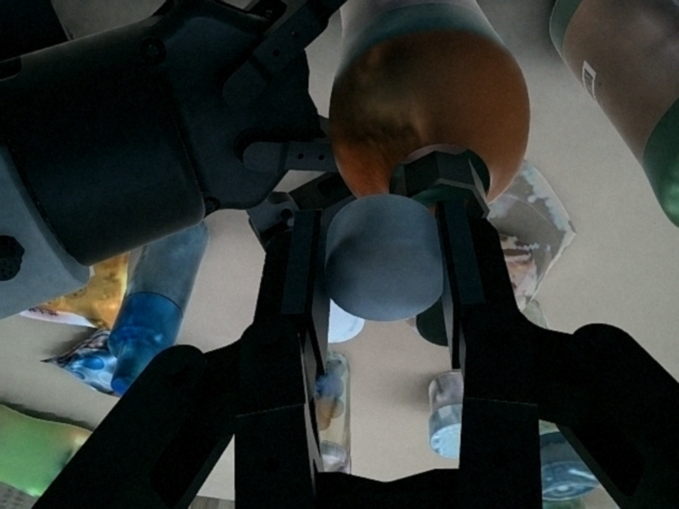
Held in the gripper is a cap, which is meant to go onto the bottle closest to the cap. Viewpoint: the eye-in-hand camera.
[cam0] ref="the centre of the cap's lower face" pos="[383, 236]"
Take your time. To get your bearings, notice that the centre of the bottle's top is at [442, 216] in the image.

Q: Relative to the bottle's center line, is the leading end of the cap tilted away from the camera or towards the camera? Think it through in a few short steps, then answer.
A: If it were straight, the cap would be seen about 39° from end-on
It's seen about 42° from end-on
Its tail end leans 42 - 39 = 3° away from the camera, so its leading end points towards the camera
Answer: Towards

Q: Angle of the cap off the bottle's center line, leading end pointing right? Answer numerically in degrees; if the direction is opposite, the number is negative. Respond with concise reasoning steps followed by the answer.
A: Leading end at [383, 236]
10 mm back along its center line: [384, 263]
If it were straight, that would be at [385, 261]
The difference has a component of 0.9 px left
At about 4.01 px/mm, that's 0.9 / 4.01 = 0.2 mm
Its tail end leans asin(0.2 / 10) = 1° that way, so its leading end points right
Answer: 1

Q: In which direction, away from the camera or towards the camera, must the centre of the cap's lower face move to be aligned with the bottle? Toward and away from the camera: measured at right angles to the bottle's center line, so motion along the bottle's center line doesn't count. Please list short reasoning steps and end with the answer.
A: Leading end at [383, 236], bottle at [442, 216]
Gap along the axis ≈ 3.6 mm
Pushed straight on, it lands at [382, 228]
Its miss has a component of 3.4 px away from the camera
Scale that way ≈ 3.0 px/mm
Offset = 3.4 / 3.0 = 1.1 mm
Answer: Towards
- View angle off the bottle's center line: 38°
